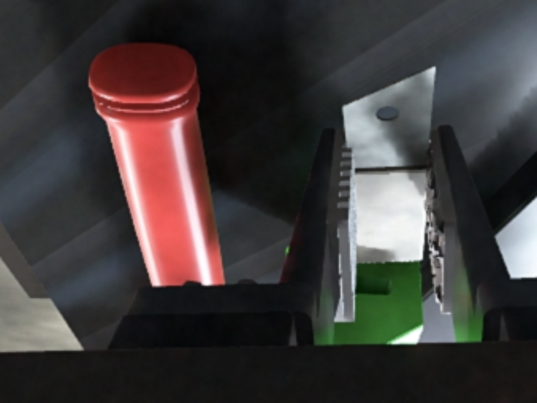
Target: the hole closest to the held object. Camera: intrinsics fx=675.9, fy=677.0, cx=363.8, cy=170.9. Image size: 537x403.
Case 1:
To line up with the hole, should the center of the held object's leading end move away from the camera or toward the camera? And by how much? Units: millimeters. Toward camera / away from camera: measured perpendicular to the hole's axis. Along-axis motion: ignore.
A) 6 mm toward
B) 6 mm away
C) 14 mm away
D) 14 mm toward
A

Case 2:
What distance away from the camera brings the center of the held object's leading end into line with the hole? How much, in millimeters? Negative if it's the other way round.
-6

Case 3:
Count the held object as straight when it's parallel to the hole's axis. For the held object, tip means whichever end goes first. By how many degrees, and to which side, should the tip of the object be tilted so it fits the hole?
5° to the left

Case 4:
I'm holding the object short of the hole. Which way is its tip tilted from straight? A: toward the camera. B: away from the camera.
B

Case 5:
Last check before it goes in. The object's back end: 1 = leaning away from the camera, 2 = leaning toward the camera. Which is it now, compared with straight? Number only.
2

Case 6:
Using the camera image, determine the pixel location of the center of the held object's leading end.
[387, 259]

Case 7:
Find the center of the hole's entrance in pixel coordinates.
[353, 284]

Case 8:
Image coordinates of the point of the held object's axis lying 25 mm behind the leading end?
[389, 219]

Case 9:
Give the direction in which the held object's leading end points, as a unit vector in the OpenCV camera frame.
[0.01, 0.53, 0.85]

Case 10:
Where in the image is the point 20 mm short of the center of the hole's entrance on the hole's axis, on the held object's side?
[359, 251]

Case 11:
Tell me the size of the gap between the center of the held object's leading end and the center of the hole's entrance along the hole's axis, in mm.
8

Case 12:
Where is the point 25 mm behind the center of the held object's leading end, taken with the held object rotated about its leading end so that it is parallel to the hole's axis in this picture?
[399, 213]
